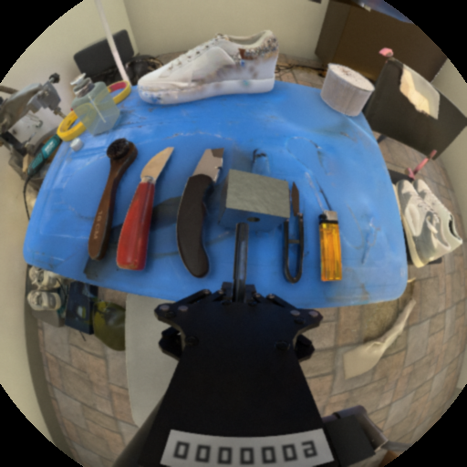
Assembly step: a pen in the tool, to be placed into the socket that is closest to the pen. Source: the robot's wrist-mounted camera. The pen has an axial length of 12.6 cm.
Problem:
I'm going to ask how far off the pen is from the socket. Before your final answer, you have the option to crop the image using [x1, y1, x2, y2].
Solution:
[200, 200, 300, 300]
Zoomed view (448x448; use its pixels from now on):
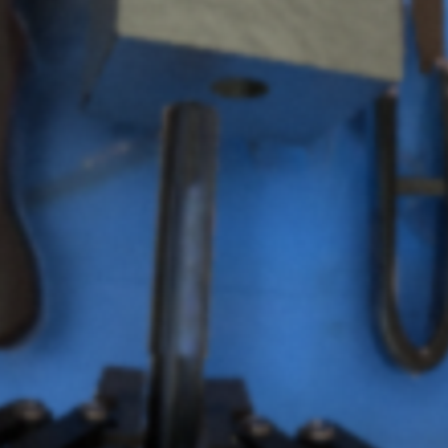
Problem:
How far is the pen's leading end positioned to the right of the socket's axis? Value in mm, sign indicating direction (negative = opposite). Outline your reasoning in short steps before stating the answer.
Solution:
Leading end at (191, 106), socket at (239, 88)
Gap along the axis ≈ 5.5 mm
Pushed straight in, it lands at (193, 81)
Its miss has a component of 46.6 px left
Scale that way ≈ 4.93 px/mm
Offset = 46.6 / 4.93 = 9.5 mm
So: -9.5
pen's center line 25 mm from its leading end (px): (183, 230)
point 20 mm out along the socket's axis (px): (235, 183)
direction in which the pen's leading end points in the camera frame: [0.08, -0.96, 0.28]
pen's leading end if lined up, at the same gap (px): (238, 114)
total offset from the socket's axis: 9.9 mm
